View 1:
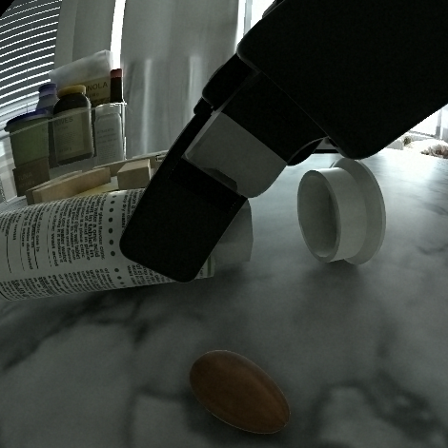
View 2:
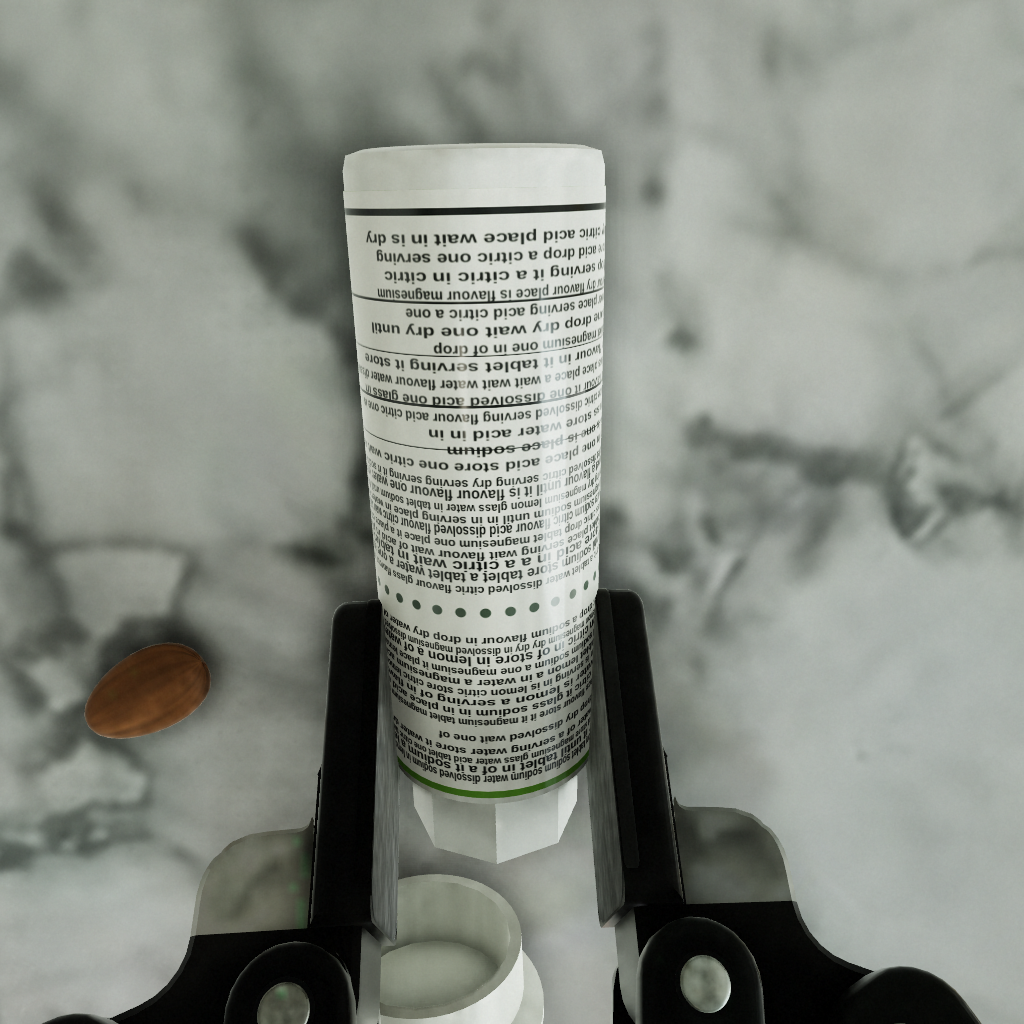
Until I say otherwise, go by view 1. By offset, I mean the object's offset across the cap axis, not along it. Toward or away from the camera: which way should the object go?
Toward the camera

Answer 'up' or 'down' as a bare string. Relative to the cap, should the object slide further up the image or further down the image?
down

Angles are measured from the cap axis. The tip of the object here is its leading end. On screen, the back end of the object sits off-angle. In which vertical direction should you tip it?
Down

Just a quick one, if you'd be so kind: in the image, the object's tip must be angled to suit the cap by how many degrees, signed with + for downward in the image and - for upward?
-6°

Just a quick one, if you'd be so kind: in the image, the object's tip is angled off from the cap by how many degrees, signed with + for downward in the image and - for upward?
+6°

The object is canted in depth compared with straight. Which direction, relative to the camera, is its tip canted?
Away from the camera
